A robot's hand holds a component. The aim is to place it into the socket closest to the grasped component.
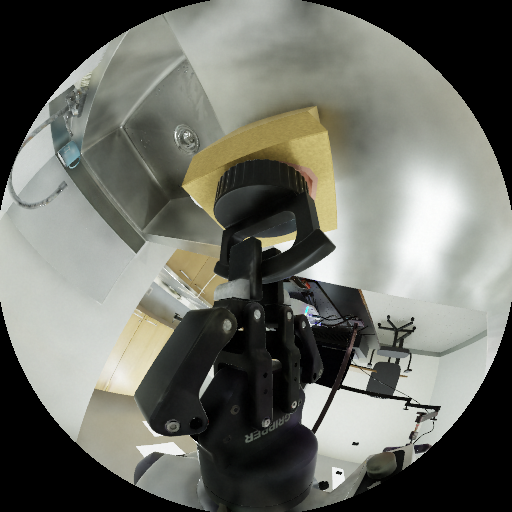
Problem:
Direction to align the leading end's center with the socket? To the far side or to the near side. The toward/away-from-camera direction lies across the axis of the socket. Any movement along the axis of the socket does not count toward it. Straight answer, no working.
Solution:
Far side
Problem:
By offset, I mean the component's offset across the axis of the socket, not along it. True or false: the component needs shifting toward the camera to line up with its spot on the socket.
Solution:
False
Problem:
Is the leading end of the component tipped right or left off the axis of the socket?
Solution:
Right
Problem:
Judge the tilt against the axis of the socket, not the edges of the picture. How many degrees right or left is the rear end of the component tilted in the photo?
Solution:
6° left.
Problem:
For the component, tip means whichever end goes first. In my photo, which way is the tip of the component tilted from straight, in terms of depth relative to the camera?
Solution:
Toward the camera
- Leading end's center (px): (262, 193)
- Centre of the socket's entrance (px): (270, 200)
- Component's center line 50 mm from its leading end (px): (261, 255)
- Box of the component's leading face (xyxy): [217, 158, 308, 217]
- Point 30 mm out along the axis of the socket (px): (274, 228)
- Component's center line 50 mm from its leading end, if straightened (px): (268, 250)
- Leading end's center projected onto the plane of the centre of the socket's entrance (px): (262, 187)
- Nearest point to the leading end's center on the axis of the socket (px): (271, 206)
